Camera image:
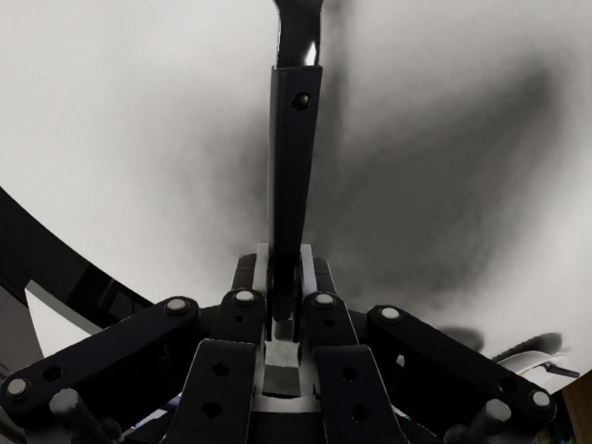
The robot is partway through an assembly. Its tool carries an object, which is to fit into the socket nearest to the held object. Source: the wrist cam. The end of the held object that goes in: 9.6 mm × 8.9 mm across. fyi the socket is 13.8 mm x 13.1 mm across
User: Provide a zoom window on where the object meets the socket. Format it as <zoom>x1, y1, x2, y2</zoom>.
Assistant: <zoom>220, 240, 330, 350</zoom>
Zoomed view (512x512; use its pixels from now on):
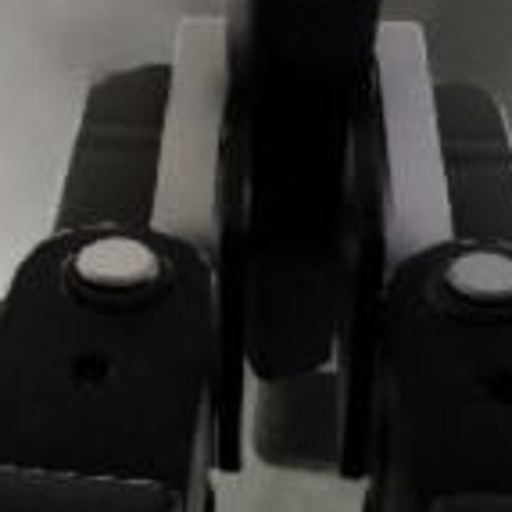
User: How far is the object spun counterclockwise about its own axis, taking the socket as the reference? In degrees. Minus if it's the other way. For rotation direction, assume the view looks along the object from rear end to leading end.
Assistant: 28.8
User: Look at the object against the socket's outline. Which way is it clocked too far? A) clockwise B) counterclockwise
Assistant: B
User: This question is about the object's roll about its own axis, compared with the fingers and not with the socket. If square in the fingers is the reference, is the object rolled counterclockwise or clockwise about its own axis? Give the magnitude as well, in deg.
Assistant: counterclockwise, 23.2°
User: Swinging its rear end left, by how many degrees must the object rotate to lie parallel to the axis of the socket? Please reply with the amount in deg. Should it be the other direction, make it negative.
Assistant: -1.0
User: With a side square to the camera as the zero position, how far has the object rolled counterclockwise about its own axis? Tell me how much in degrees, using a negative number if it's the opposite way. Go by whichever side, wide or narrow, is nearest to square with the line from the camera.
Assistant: 24.8
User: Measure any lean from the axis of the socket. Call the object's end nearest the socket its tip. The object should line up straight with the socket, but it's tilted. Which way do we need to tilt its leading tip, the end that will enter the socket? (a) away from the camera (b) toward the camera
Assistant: b
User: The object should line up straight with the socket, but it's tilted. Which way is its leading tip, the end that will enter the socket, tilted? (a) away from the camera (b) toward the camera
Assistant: a
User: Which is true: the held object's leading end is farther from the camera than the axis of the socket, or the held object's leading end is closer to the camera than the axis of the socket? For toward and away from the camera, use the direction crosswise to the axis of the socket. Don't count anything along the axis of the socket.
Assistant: farther
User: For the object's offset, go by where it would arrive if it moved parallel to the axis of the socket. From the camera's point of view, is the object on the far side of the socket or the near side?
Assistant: The far side
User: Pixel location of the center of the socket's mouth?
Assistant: [317, 420]
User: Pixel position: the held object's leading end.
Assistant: [283, 345]
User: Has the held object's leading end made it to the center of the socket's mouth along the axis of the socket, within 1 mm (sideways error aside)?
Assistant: no
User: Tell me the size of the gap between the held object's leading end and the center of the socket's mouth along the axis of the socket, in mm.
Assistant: 6.4 mm
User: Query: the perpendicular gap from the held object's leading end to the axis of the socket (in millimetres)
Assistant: 6.9 mm
